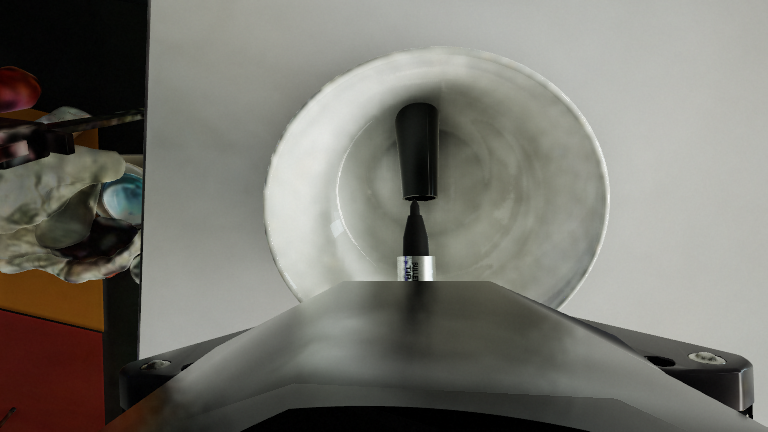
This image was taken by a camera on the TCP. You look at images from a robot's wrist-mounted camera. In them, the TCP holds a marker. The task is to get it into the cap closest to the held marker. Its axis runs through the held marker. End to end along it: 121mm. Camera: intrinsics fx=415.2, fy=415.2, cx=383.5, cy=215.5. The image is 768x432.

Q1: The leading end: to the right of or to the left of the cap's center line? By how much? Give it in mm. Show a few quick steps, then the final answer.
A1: Leading end at [414, 199], cap at [420, 198]
Gap along the axis ≈ 1.7 mm
Pushed straight in, it lands at [414, 195]
Its miss has a component of 5.5 px to the left
Scale that way ≈ 2.36 px/mm
Offset = 5.5 / 2.36 = 2.3 mm
Answer: Left, 2.3 mm
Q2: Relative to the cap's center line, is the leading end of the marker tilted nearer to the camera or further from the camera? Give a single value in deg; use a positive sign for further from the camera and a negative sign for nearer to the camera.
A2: 0
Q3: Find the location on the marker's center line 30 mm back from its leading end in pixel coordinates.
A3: [416, 272]
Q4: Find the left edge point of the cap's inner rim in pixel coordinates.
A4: [404, 198]
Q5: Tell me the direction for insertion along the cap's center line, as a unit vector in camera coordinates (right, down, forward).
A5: [-0.02, -0.99, 0.15]
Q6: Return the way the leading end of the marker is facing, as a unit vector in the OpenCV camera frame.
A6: [-0.02, -0.99, 0.14]
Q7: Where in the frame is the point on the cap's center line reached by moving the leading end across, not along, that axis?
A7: [420, 202]
